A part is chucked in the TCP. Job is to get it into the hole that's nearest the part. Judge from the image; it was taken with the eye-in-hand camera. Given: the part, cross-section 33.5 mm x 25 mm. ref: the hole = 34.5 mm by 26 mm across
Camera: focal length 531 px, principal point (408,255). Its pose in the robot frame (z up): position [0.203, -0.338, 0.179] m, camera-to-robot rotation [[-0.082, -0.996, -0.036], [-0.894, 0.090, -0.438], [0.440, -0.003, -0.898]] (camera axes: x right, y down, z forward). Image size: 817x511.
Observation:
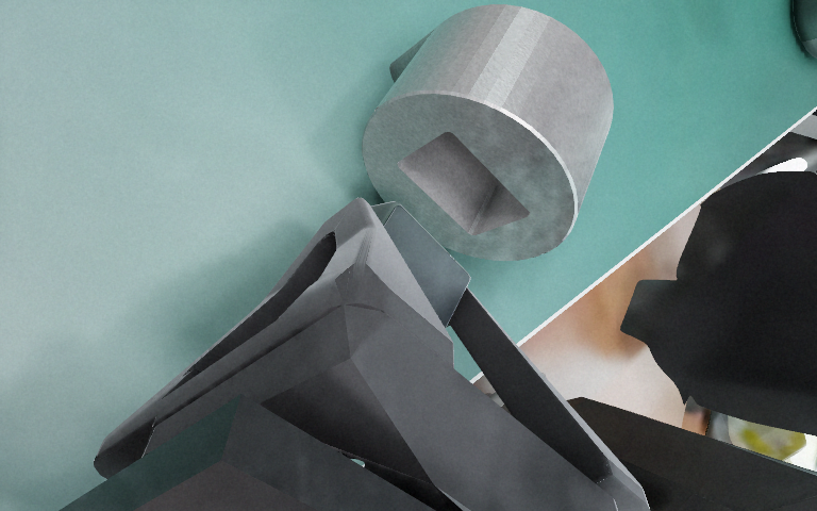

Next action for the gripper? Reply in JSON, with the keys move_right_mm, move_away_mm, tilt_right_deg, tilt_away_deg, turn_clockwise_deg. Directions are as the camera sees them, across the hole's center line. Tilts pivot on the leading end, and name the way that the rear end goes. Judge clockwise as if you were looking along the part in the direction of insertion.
{"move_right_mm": 5.6, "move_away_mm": -7.5, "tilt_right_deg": 1, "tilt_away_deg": -6, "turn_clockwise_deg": -8}
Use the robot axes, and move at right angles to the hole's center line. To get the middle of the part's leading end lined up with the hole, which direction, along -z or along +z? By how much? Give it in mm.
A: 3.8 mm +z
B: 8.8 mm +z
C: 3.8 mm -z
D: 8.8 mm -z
B
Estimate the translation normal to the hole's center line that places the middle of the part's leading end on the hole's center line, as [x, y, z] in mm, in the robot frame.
[0.3, -3.1, 8.8]
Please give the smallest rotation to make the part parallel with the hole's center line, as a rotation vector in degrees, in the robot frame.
[4, 4, -1]
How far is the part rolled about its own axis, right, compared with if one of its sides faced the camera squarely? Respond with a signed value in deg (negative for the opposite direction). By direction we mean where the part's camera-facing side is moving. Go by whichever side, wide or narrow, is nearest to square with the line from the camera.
30
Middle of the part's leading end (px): (410,242)
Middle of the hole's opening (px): (461,188)
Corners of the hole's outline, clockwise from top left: (394,163), (449,129), (532,215), (471,236)
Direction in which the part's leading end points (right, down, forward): [0.46, -0.79, 0.41]
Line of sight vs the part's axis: 65°
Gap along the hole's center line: 19.8 mm
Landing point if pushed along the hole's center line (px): (437,193)
